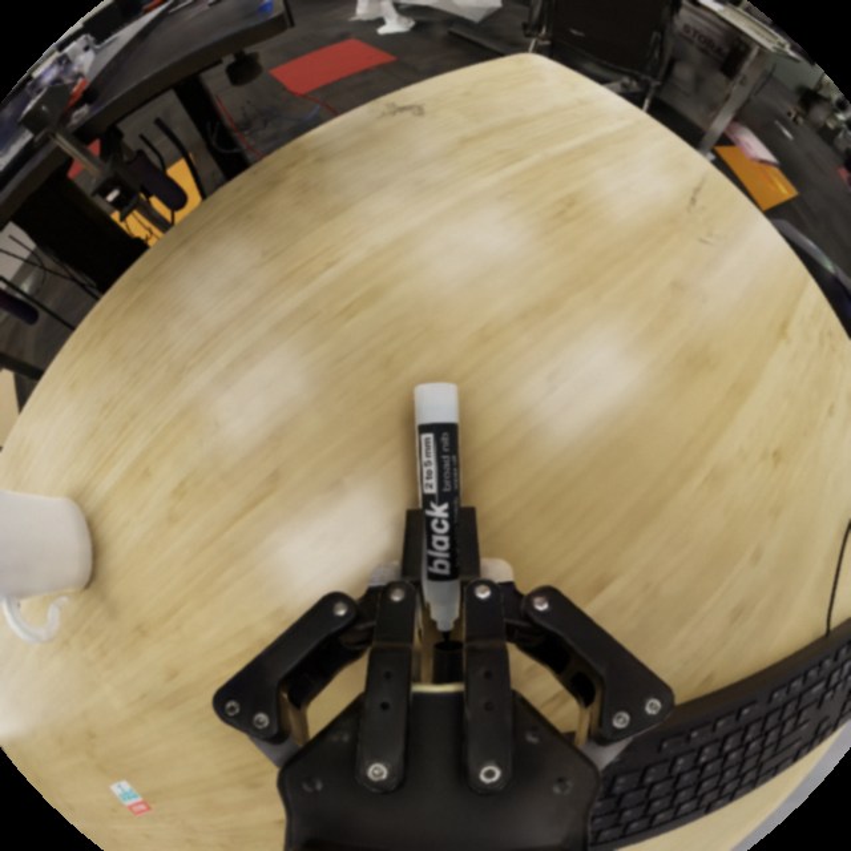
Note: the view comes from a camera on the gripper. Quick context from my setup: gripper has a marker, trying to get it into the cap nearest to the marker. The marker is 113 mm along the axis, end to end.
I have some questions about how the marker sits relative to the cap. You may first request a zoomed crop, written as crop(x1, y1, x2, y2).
crop(370, 550, 510, 690)
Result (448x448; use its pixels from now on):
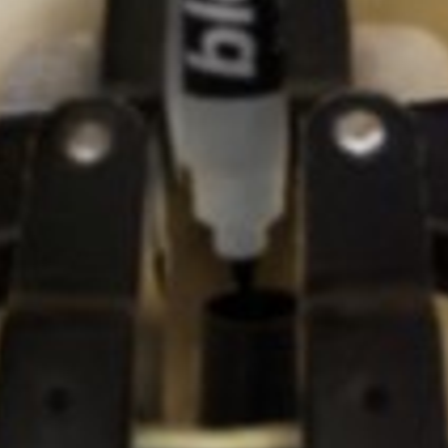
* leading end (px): [242, 292]
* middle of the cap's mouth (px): [254, 306]
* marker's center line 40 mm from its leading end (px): [233, 25]
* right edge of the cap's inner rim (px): [301, 304]
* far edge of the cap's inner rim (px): [253, 288]
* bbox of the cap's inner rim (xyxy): [206, 288, 301, 324]
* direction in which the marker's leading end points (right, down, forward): [0.04, 0.99, -0.11]
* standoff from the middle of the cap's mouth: 1.5 mm
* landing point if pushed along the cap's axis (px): [242, 302]
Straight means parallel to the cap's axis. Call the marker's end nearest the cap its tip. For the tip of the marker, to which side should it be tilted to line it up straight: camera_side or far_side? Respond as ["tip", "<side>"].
["tip", "camera_side"]
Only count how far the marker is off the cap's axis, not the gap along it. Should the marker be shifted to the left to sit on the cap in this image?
No
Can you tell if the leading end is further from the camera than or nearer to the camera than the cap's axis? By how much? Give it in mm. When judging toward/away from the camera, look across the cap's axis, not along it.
further, 1.6 mm
